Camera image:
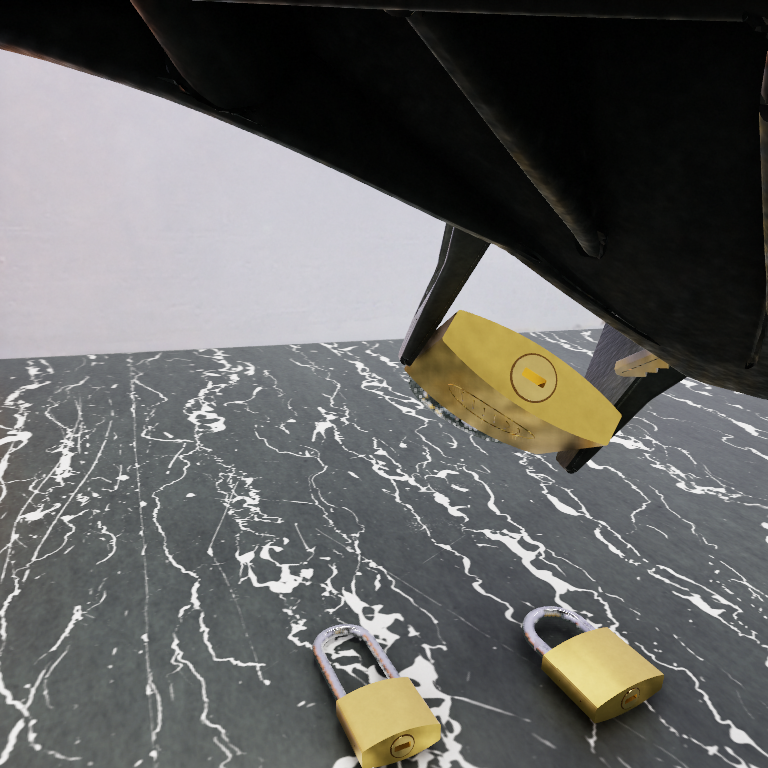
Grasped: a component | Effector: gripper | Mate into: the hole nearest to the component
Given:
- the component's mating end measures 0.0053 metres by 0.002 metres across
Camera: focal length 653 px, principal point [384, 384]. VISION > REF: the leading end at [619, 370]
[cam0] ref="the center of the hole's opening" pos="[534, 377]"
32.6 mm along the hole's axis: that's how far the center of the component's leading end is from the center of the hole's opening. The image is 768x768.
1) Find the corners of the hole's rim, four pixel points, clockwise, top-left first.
[525, 366], [547, 380], [543, 389], [521, 375]
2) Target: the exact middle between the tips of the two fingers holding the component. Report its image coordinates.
[680, 339]
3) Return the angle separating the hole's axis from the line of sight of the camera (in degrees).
27
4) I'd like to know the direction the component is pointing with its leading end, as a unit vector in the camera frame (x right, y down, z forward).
[-0.17, 0.18, 0.97]
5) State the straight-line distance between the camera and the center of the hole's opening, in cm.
15.7 cm
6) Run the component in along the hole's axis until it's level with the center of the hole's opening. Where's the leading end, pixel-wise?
[542, 394]
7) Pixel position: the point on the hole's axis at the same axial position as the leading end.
[609, 349]
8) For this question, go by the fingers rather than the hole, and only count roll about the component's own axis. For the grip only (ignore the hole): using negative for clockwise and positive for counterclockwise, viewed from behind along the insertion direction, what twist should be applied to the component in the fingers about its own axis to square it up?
-15°
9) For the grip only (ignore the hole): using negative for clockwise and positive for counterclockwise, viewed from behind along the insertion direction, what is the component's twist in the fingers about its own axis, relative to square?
15°
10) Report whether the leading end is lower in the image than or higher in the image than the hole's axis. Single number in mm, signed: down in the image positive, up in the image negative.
4.4
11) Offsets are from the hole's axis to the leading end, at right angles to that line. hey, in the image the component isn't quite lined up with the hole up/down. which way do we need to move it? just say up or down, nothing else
up
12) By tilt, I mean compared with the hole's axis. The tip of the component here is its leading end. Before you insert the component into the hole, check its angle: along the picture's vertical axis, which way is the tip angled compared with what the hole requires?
Down
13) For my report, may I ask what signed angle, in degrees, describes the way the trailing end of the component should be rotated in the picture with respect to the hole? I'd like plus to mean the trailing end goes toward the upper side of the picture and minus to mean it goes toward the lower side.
-2°
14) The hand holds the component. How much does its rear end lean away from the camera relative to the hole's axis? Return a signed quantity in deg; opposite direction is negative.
-1
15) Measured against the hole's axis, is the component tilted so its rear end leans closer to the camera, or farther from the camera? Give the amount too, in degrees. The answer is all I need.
1° closer
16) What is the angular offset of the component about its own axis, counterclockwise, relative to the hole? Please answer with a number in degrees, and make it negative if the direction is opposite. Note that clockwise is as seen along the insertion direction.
14
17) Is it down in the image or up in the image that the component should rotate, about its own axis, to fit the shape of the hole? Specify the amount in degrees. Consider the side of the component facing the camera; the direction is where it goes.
14° up
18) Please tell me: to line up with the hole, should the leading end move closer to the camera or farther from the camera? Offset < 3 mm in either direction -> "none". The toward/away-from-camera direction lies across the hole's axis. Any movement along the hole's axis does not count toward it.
none
